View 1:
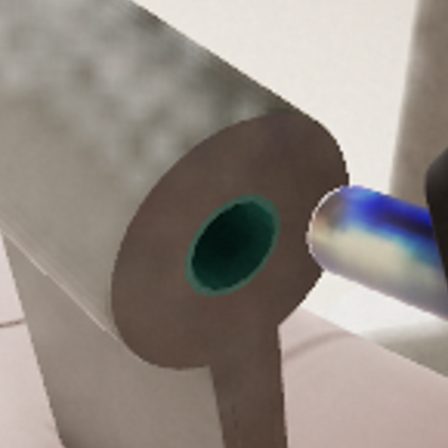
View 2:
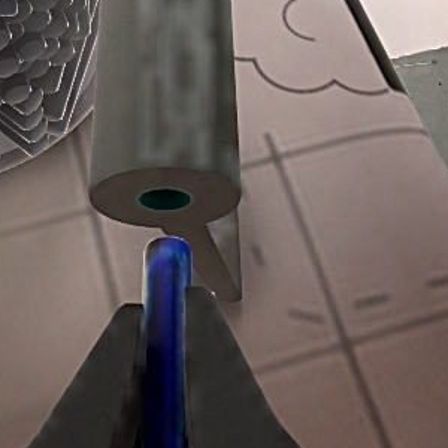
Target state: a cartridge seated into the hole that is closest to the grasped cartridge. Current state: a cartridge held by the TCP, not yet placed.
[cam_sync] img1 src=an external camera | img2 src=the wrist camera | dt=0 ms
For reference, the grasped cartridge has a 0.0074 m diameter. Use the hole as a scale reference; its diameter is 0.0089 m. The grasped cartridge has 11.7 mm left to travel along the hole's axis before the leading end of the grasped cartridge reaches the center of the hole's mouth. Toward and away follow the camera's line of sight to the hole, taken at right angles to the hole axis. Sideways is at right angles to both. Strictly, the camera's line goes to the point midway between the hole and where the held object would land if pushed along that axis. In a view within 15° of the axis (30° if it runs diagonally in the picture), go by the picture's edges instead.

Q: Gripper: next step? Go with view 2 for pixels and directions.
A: Swing the cartridge's back end 14° to the far side, pivoting on its leading end. Move the cartridge 9 mm to the far side. Then slide it straight in.
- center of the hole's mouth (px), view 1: (233, 246)
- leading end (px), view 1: (339, 227)
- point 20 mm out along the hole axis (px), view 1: (389, 369)
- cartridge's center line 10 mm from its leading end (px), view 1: (430, 261)
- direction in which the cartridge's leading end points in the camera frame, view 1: [-0.43, -0.24, 0.87]
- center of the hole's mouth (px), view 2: (164, 199)
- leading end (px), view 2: (167, 247)
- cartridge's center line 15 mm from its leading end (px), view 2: (167, 337)
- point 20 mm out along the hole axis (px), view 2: (164, 317)
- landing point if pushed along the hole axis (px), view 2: (167, 178)
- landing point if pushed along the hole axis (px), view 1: (248, 162)
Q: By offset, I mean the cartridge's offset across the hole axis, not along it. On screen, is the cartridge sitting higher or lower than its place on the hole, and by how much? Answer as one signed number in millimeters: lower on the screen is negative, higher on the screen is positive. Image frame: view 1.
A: +7 mm
